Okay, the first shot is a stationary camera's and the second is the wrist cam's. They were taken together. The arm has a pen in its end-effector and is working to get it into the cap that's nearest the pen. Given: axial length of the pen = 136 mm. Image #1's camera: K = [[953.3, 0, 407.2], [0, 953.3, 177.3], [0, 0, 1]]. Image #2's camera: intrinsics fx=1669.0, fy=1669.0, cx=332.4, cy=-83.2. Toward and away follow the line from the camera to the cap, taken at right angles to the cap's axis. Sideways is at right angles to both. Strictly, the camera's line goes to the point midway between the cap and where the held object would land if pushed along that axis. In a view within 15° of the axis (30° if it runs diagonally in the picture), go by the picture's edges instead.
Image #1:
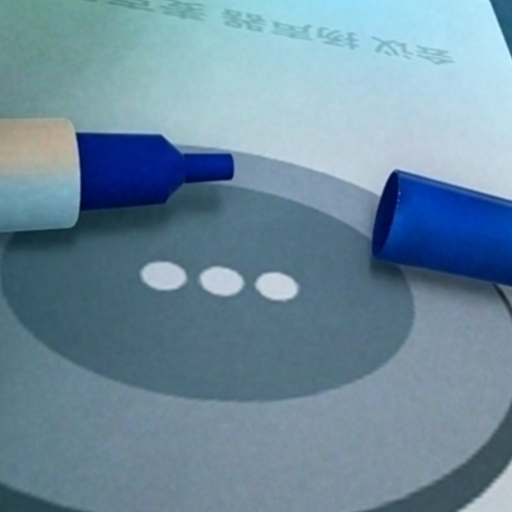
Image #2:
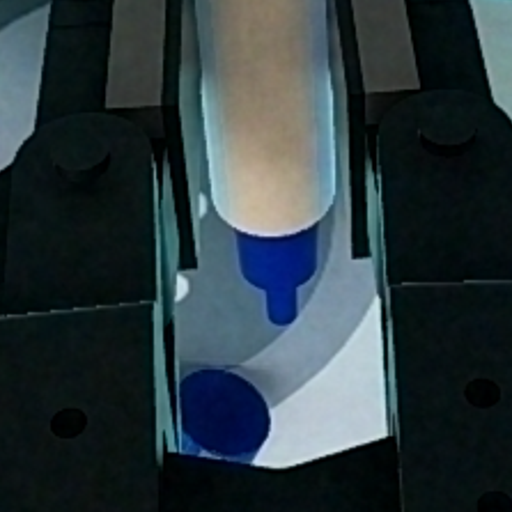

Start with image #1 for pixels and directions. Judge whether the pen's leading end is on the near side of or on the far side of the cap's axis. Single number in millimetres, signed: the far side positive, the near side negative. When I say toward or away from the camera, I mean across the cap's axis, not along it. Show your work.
Image #1: leading end at [230, 166], cap at [384, 213]
Image #2: leading end at [282, 313], cap at [222, 411]
Let g be the gap along the axis, d the offset away from image #1's camera, and s the offset downward in image #1
s ≈ -1.5 mm
In image #1 it looks 23.6 mm out along the axis: 0.98 g + 0.19 d = 23.6
In image #2 it looks 14.2 mm out along the axis: 0.64 g + 0.7 d + 0.31 s = 14.2
Solving: g = 24.3 mm, d = -1.3 mm
Final answer: -1.3

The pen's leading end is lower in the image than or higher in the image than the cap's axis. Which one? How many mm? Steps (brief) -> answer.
Leading end at [230, 166], cap at [384, 213]
Gap along the axis ≈ 24.3 mm
Pushed straight in, it lands at [388, 204]
Its miss has a component of 10.1 px toward the top of the picture
Scale that way ≈ 6.59 px/mm
Offset = 10.1 / 6.59 = 1.5 mm
Final answer: 1.5 mm higher

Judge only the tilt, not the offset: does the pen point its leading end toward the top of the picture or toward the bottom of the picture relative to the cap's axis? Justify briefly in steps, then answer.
Leading end at [230, 166]
20 mm back along its center line: [87, 172]
If it were straight, that would be at [90, 133]
The difference has a component of 37.9 px toward the bottom of the picture
At about 7.22 px/mm, that's 37.9 / 7.22 = 5.2 mm
Its back end leans asin(5.2 / 20) = 15° that way, so its leading end points toward the top of the picture
Final answer: Up

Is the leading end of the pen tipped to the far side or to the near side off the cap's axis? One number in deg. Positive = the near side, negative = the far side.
-16
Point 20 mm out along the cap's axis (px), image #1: [255, 183]
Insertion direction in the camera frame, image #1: [0.95, 0.23, 0.21]
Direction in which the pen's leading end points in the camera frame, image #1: [0.88, -0.04, 0.47]
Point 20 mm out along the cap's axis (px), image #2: [270, 321]
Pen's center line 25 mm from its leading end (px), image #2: [272, 175]
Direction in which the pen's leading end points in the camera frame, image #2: [0.03, 0.80, 0.60]
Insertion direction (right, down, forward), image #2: [-0.35, 0.75, 0.55]
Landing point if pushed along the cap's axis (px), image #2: [222, 424]

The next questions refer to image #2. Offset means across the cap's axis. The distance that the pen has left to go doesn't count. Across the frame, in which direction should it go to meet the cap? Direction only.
left

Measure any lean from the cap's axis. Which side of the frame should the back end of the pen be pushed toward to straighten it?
Right

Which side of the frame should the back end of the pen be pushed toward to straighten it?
Right

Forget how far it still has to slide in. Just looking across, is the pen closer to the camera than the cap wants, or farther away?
closer
